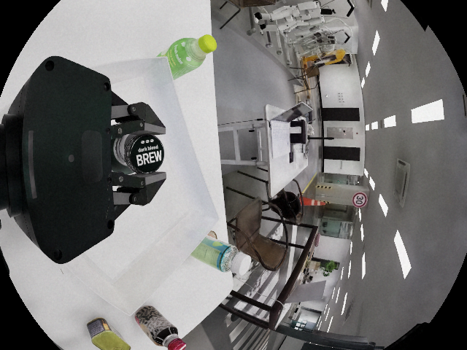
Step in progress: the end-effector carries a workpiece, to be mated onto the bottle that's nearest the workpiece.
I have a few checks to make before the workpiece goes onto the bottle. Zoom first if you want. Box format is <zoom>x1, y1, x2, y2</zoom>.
<zoom>90, 100, 190, 200</zoom>
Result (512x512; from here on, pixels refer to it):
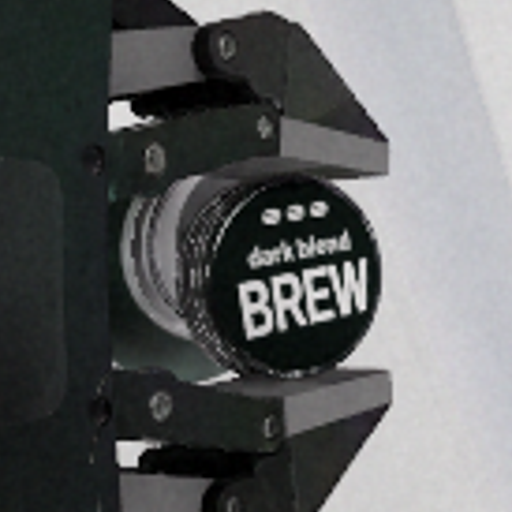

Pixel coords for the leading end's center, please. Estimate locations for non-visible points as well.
(262, 277)

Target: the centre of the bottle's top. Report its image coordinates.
(251, 239)

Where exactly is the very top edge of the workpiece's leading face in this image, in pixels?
(255, 180)

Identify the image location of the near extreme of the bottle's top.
(176, 248)

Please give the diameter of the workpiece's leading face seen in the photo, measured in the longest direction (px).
195 px

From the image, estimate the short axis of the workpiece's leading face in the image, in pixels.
171 px

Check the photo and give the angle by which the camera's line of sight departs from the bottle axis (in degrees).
23°

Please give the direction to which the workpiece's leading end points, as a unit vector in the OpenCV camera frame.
[-0.81, -0.08, 0.58]

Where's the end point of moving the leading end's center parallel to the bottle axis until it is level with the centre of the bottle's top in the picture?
(244, 279)

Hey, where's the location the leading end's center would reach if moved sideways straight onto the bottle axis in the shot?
(269, 236)

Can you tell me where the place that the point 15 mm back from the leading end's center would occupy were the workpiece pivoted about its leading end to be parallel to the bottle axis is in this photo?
(294, 275)

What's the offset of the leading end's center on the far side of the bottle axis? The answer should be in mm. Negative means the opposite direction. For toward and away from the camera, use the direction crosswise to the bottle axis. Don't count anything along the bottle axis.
-2

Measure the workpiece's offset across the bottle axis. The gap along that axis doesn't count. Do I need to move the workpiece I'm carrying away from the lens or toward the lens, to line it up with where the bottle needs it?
I need to move it away from the lens.

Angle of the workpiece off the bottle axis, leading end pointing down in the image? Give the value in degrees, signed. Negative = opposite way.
0
